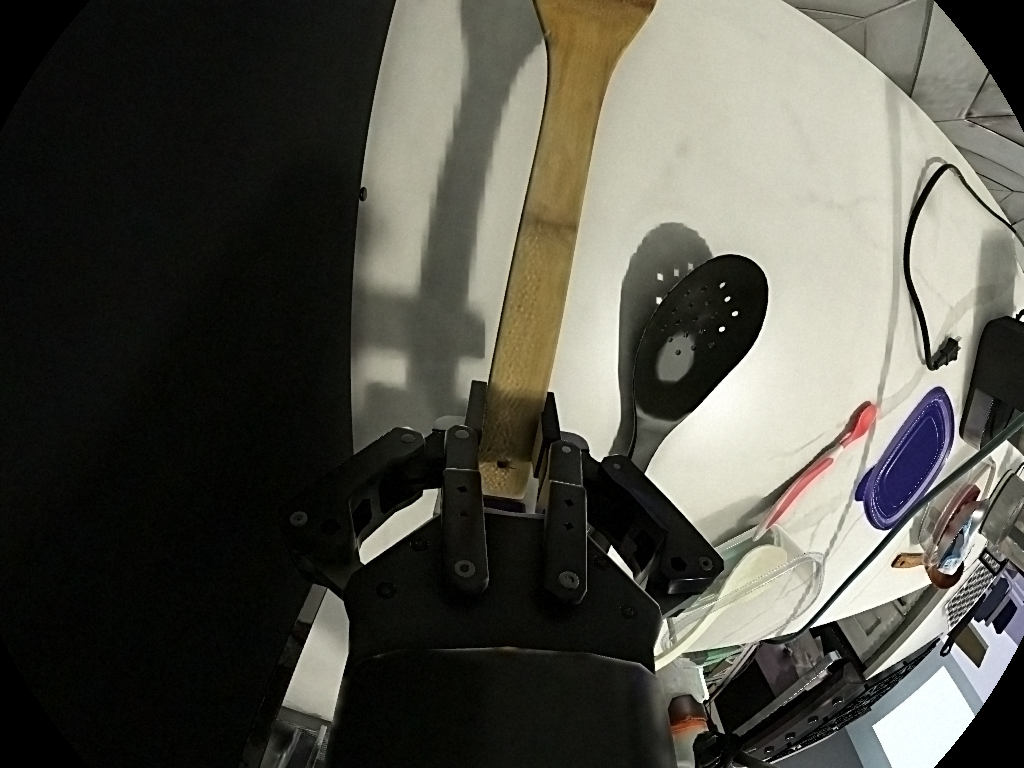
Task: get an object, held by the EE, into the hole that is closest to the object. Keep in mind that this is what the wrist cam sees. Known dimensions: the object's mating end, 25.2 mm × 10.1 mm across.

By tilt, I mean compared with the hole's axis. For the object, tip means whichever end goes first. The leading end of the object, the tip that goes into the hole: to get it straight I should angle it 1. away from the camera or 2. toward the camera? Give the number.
1
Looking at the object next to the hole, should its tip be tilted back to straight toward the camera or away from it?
Its tip should be tilted back away from the camera.
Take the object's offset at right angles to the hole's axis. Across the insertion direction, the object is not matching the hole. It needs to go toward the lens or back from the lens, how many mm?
Toward the lens, 9 mm.
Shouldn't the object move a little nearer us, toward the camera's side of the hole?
Yes
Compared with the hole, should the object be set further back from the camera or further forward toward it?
Further forward
